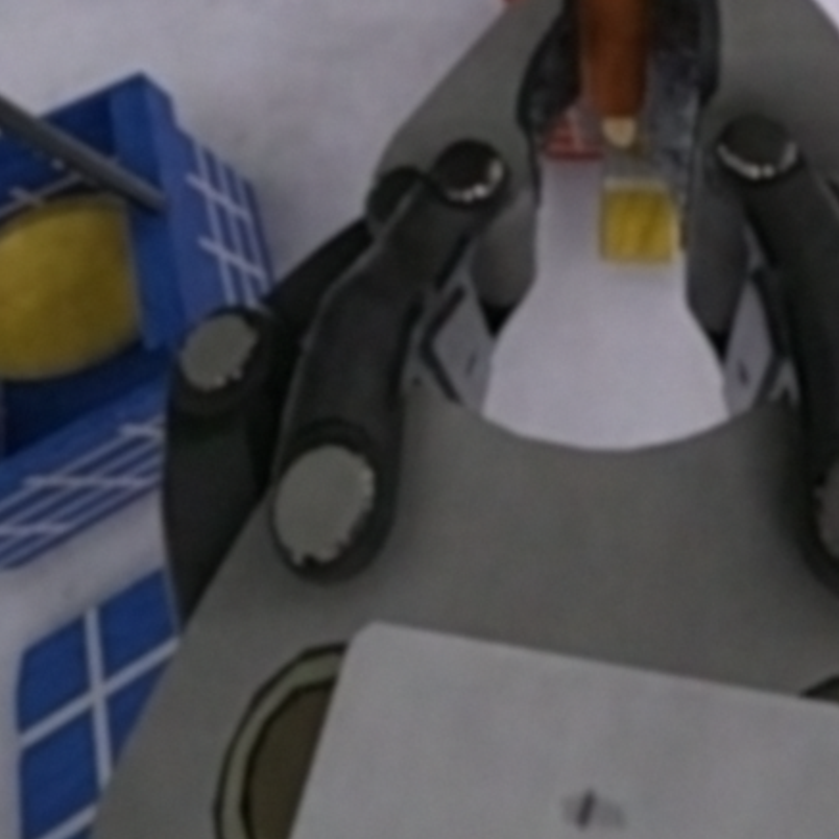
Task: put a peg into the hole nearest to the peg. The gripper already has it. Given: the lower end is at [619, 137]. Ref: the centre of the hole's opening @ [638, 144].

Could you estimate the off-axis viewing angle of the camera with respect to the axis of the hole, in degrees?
22 degrees
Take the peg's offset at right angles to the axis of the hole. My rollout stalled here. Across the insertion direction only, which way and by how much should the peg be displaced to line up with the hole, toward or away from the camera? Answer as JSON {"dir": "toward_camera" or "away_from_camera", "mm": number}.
{"dir": "away_from_camera", "mm": 6.5}
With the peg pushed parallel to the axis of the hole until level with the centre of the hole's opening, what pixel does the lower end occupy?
[620, 170]
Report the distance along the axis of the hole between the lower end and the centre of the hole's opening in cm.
1.96 cm
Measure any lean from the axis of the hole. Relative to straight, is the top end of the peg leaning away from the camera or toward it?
It leans 11 degrees away from the camera.
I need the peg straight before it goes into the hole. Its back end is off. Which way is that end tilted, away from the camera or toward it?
Away from the camera.
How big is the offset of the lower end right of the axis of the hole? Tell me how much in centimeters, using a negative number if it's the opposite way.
-0.44
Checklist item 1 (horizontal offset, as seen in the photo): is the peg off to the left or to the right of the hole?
Left
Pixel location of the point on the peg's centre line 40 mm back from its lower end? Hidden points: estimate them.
[615, 10]
